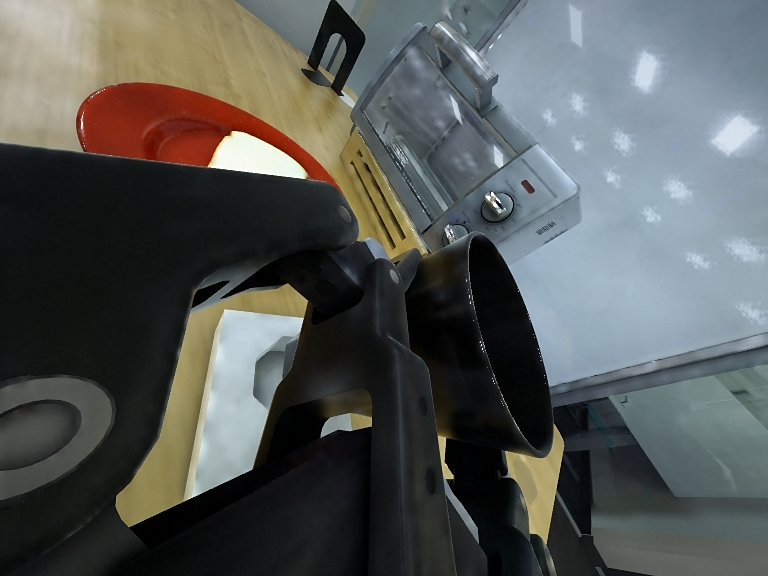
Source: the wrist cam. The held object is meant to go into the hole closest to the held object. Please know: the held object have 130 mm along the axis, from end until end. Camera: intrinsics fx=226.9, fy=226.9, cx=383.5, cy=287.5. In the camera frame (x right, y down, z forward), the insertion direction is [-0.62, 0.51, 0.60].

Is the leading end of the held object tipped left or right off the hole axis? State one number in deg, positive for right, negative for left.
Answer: -9.9

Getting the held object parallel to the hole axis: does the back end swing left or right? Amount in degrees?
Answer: 9.9° left

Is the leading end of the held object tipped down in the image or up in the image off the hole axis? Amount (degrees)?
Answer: 9.7° up

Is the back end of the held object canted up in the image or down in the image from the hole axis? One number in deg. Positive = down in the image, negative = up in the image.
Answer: 9.7

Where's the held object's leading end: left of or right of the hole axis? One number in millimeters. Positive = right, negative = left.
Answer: 7.2

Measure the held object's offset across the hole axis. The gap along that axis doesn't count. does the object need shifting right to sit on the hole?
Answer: no

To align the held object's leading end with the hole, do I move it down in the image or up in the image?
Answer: Down

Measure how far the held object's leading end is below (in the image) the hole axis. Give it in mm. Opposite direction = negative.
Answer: -6.2

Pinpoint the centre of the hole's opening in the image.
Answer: [298, 374]

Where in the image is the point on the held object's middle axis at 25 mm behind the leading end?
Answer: [338, 358]

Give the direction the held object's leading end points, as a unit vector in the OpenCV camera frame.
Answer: [-0.74, 0.29, 0.61]

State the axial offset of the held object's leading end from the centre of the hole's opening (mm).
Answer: 13.8

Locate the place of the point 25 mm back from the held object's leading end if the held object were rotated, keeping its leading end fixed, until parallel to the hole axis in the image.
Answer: [334, 350]

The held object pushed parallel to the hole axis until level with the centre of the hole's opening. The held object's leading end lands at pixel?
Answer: [309, 367]
